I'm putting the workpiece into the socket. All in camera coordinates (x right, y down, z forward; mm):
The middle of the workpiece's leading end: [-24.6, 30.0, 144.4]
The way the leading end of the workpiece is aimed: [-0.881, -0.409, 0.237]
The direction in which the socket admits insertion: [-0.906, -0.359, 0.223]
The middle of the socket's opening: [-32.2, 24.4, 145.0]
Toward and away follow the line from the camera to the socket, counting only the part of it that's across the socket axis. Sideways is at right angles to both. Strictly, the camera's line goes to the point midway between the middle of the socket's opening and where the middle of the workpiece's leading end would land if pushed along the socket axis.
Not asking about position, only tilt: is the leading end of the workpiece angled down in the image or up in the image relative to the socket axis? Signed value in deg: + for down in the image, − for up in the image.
-3.3
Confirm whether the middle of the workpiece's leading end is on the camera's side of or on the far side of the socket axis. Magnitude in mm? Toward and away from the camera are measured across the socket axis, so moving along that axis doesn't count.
2.1 mm to the far side
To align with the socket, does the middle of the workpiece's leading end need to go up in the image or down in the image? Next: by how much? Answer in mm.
2.0 mm up
